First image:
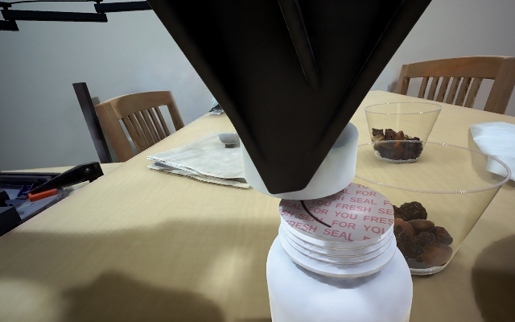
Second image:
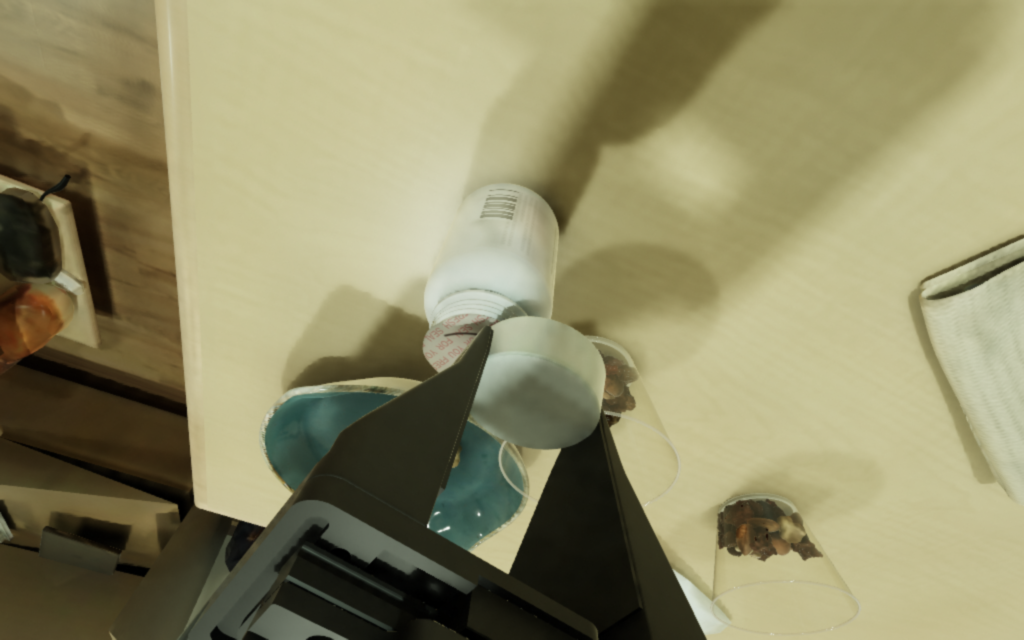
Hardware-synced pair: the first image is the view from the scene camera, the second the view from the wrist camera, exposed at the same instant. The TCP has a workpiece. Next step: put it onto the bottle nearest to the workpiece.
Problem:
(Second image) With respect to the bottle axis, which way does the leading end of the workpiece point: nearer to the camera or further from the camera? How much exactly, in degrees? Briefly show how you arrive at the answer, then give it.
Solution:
Leading end at x=538, y=367
10 mm back along its center line: x=532, y=389
If it were straight, that would be at x=536, y=390
The difference has a component of 0.0 px nearer to the camera
At about 2.09 px/mm, that's 0.0 / 2.09 = 0.0 mm
Its rear end leans asin(0.0 / 10) = 0° that way
Answer: 0°

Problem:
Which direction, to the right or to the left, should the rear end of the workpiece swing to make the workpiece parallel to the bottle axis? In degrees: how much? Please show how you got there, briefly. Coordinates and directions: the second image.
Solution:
Leading end at x=538, y=367
10 mm back along its center line: x=532, y=389
If it were straight, that would be at x=536, y=390
The difference has a component of 3.8 px to the left
At about 3.13 px/mm, that's 3.8 / 3.13 = 1.2 mm
Its rear end leans asin(1.2 / 10) = 7° that way, so its leading end points to the right
Answer: Right, 7°

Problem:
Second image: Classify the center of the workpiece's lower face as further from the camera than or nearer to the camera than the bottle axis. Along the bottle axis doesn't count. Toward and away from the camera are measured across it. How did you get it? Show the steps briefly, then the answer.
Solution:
The second image: leading end at x=538, y=367, bottle at x=475, y=356
The first image: leading end at x=297, y=168, bottle at x=334, y=202
Let g be the gap along the axis, d the offset away from the second image's camera, and s the offset to the right in the second image
s ≈ 22.0 mm
In the second image it looks -1.3 mm out along the axis: 0.72 g + 0.69 d - 0.06 s = -1.3
In the first image it looks -14.9 mm across the axis (right is positive): 0.89 d - 0.46 s = -14.9
Solving: g = 5.2 mm, d = -5.4 mm
Answer: Nearer
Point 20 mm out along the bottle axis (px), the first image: x=335, y=146
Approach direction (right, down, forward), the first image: [0.11, 0.93, 0.34]
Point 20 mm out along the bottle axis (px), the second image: x=464, y=400
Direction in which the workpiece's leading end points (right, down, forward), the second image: [0.24, -0.62, 0.75]
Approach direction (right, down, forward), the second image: [0.12, -0.65, 0.75]
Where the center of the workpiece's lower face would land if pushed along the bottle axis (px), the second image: x=540, y=356
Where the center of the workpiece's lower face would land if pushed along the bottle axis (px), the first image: x=297, y=179

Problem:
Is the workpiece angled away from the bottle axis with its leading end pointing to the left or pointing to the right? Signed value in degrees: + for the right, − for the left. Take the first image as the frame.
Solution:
-2

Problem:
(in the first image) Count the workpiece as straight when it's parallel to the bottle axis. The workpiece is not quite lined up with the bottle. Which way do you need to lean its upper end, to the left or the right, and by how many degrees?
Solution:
To the left, 2°

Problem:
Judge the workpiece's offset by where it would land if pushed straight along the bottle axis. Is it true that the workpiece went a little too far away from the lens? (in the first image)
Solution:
Yes

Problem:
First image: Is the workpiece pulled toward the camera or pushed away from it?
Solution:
pushed

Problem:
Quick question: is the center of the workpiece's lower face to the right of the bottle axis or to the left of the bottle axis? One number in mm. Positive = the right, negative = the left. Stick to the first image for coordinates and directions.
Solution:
-13.3

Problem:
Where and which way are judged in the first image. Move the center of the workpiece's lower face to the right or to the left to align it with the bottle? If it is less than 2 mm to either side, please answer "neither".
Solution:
Right
